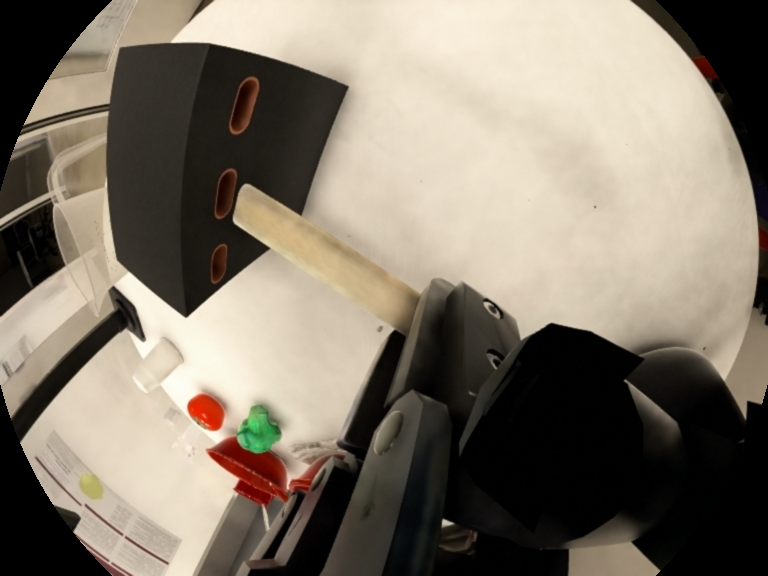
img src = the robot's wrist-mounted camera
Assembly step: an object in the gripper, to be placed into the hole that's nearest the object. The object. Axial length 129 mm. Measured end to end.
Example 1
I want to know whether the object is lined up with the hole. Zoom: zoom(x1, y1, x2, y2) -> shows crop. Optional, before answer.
zoom(150, 50, 390, 290)
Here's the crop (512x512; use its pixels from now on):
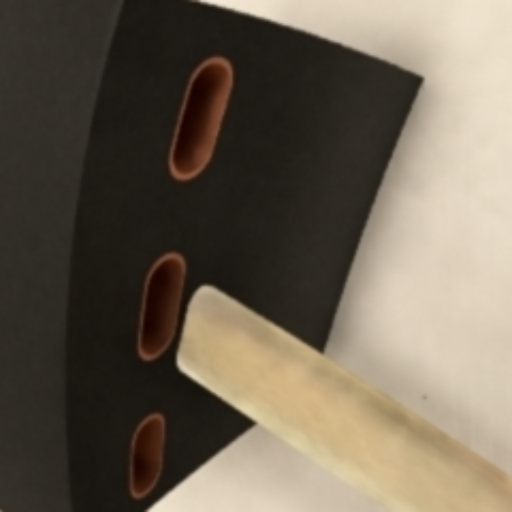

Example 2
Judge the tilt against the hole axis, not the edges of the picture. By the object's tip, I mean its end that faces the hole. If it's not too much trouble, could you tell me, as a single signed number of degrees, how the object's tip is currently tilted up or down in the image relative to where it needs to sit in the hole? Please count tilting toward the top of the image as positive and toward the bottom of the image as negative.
+6°

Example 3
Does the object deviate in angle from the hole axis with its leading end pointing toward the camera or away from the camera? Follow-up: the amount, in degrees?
0°

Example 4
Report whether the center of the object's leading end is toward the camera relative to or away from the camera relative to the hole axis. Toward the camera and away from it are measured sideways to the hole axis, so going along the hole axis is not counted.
toward
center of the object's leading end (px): x=190, y=325
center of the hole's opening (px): x=161, y=307
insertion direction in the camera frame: [-0.89, -0.45, -0.04]
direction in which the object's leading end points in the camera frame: [-0.84, -0.54, -0.05]
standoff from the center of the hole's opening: 8.7 mm
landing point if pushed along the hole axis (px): x=146, y=304
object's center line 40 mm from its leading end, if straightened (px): x=455, y=458
